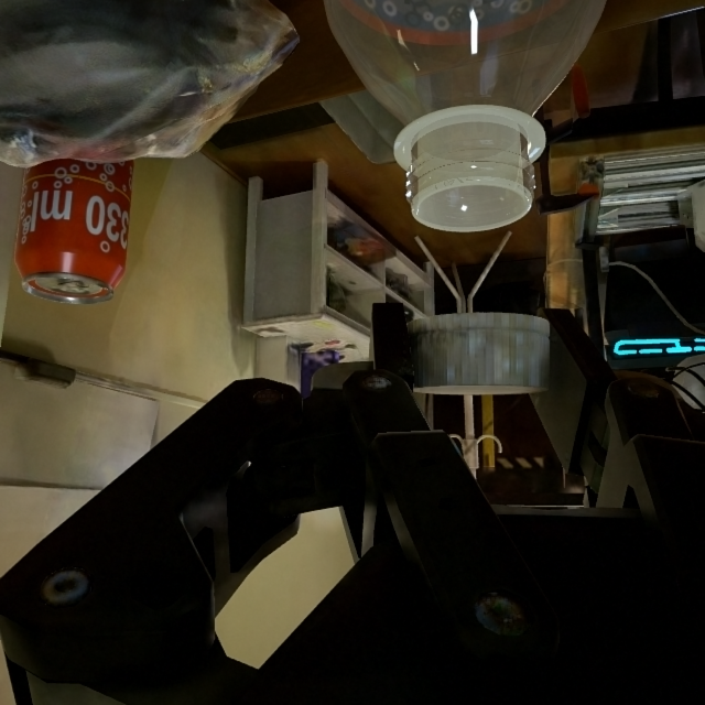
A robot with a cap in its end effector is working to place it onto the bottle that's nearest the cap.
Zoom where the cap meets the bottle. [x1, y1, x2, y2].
[310, 160, 640, 490]
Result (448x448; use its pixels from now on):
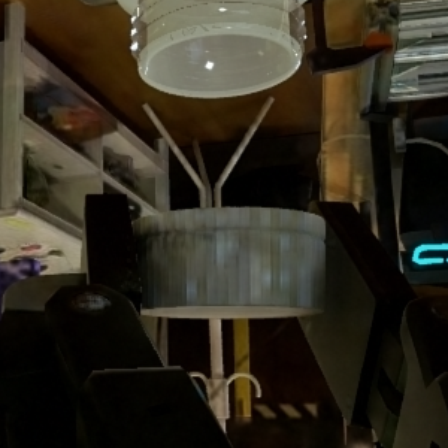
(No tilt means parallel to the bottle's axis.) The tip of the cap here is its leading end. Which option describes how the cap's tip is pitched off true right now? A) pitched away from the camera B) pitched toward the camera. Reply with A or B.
B
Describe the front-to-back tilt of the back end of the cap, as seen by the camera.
Leaning away from the camera
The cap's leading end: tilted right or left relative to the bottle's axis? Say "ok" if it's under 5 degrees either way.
ok
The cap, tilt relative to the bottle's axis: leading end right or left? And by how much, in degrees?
1 degree right
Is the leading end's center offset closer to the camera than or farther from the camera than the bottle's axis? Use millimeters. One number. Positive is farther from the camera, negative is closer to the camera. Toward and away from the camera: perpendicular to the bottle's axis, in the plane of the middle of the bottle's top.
10.6
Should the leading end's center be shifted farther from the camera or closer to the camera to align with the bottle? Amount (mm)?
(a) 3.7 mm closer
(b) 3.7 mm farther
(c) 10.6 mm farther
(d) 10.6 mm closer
d
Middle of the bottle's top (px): (218, 67)
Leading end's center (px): (226, 222)
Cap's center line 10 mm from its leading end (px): (227, 284)
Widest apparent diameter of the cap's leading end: 193 px
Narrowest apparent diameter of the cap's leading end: 31 px
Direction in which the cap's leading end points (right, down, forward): [0.01, -0.99, 0.12]
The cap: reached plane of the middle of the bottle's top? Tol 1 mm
No
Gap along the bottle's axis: 22.1 mm
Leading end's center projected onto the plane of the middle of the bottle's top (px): (222, 93)
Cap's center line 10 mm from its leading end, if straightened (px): (228, 283)
